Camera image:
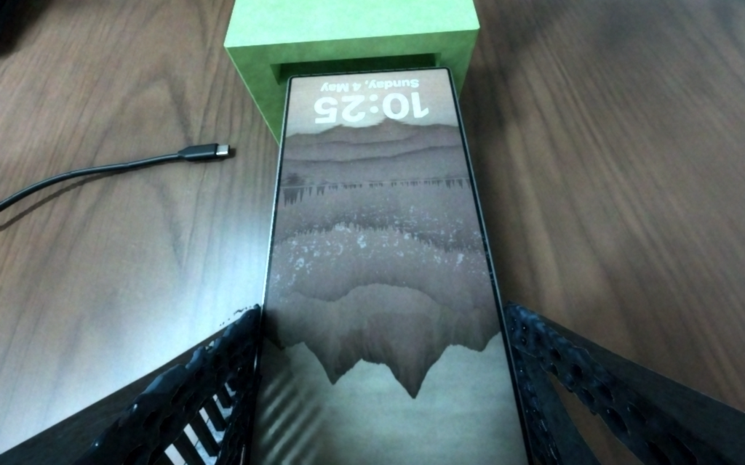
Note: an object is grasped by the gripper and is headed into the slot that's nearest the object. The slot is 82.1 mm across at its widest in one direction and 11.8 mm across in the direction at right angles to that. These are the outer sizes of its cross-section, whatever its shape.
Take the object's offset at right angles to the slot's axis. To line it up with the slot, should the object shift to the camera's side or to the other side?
the camera's side
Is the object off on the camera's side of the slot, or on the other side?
the other side
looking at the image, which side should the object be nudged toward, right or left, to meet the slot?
left
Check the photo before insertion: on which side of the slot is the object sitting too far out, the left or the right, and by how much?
The right, 7 mm
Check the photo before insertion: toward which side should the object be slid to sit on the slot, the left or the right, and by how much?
The left, 7 mm
